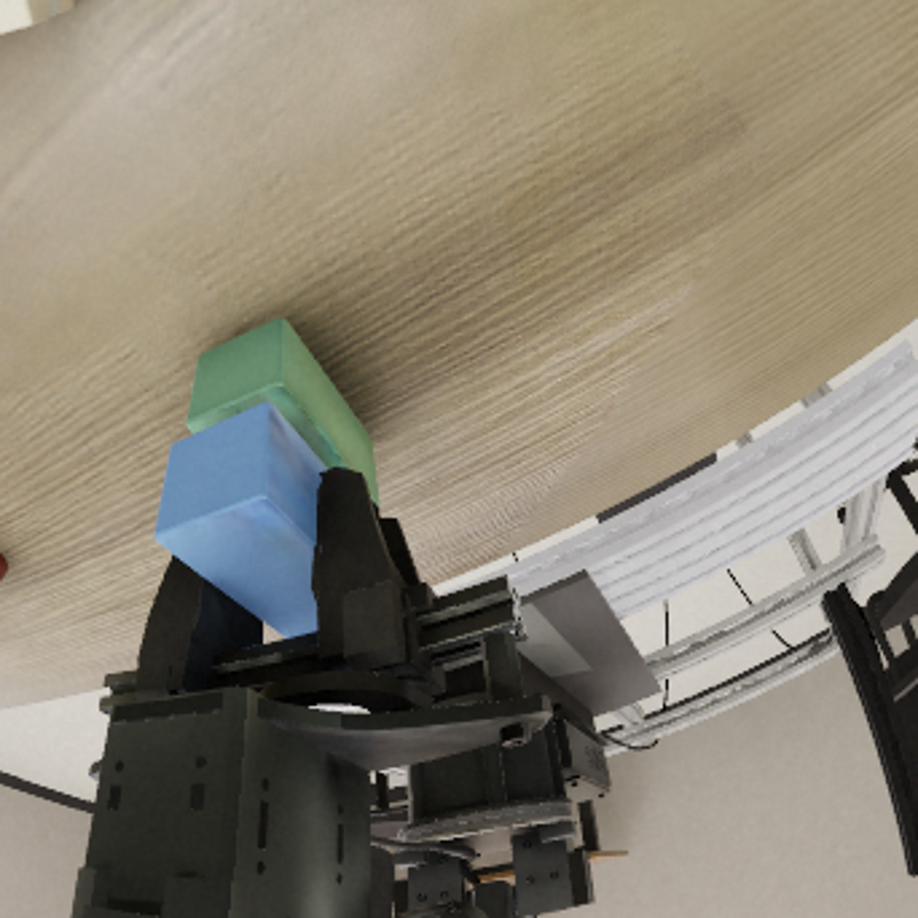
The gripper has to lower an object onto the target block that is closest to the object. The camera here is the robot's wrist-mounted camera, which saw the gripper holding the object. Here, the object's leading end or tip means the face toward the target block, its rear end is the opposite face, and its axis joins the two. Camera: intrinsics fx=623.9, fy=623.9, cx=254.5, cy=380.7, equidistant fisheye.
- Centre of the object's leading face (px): [286, 493]
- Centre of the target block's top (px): [289, 472]
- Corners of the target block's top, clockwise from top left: [180, 426], [275, 380], [384, 509], [300, 540]
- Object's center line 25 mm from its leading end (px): [284, 576]
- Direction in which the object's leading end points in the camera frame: [0.04, -0.65, 0.76]
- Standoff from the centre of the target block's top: 11 mm
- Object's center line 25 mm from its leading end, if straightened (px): [284, 576]
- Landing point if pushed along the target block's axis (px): [286, 462]
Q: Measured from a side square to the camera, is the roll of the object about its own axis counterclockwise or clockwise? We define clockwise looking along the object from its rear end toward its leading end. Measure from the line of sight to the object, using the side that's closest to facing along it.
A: Counterclockwise
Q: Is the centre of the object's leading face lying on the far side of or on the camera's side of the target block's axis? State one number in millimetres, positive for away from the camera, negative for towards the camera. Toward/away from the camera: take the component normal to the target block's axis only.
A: -4
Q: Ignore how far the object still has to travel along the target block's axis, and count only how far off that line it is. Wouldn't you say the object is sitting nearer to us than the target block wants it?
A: Yes
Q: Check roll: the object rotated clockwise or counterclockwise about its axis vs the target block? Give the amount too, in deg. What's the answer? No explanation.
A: Clockwise, 1°
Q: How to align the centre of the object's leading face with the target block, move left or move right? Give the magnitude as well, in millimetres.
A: Right, 1 mm
